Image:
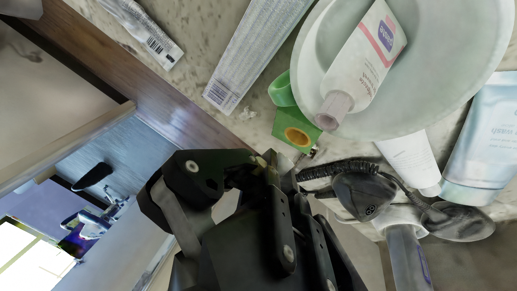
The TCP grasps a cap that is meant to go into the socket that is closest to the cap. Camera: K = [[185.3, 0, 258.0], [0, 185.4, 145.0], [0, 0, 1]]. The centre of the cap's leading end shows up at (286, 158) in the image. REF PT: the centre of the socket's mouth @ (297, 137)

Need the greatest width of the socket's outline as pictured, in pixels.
24
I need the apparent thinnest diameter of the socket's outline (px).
13
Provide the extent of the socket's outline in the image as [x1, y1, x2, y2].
[286, 129, 308, 145]
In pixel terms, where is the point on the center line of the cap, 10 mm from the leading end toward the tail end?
(278, 167)
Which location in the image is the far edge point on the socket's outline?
(294, 142)
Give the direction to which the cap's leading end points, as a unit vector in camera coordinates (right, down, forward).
[0.68, -0.73, 0.05]
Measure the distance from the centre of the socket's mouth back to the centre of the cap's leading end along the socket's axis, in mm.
23
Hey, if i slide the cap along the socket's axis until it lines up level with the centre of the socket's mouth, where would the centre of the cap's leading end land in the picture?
(299, 138)
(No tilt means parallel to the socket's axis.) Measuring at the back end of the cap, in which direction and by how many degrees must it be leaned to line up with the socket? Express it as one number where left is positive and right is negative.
-11°
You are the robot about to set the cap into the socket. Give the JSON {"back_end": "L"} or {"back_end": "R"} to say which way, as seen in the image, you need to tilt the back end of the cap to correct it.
{"back_end": "R"}
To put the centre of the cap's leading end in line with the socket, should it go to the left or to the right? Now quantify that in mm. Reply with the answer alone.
2 mm left
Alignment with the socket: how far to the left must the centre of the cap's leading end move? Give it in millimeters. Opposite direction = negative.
+2
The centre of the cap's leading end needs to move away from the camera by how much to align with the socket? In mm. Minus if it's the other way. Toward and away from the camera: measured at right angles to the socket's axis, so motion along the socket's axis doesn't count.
0
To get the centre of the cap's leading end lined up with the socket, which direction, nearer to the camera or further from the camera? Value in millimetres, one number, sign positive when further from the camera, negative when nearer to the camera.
0
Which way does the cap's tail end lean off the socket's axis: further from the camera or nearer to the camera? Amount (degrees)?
20 degrees further
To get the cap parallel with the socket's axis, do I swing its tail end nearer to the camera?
Yes
